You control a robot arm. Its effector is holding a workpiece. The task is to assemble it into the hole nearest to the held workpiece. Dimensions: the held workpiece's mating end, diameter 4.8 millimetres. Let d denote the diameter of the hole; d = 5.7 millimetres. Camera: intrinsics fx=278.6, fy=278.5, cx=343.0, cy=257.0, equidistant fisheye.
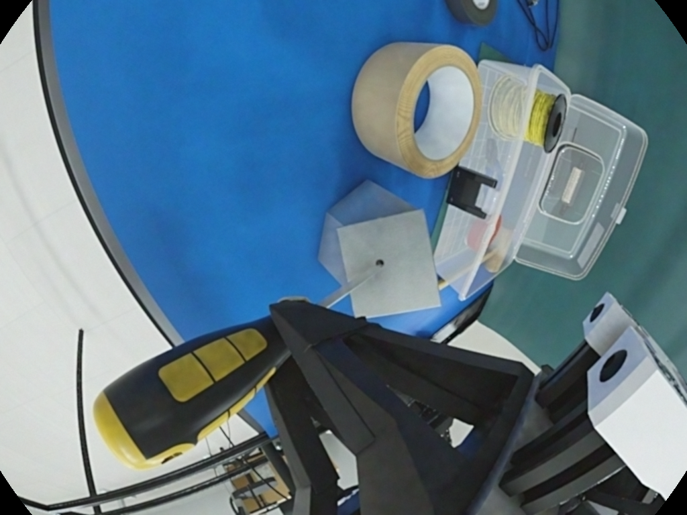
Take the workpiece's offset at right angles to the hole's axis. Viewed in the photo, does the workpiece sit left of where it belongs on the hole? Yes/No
No
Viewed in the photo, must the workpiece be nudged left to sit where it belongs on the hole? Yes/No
Yes
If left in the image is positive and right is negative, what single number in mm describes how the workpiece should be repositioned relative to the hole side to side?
+1.2 mm
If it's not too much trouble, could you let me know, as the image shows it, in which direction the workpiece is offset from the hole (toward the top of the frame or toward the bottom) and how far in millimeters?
Toward the bottom of the frame, 1.1 mm
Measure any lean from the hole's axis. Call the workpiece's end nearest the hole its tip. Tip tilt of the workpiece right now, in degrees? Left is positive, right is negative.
-14°
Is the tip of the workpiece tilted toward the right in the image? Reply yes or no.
yes
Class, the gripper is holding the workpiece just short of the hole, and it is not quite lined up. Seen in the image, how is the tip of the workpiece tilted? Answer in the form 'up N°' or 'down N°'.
up 11°
